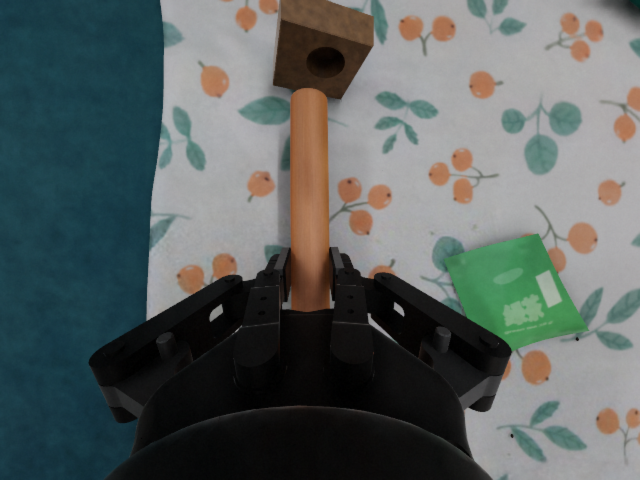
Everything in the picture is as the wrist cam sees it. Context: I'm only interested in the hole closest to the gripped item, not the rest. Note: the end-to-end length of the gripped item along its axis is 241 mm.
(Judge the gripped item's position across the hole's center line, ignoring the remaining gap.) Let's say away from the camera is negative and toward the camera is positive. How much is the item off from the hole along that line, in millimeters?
-2.2 mm
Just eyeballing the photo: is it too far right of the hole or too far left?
It's too far left.
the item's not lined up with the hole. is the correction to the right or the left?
to the right
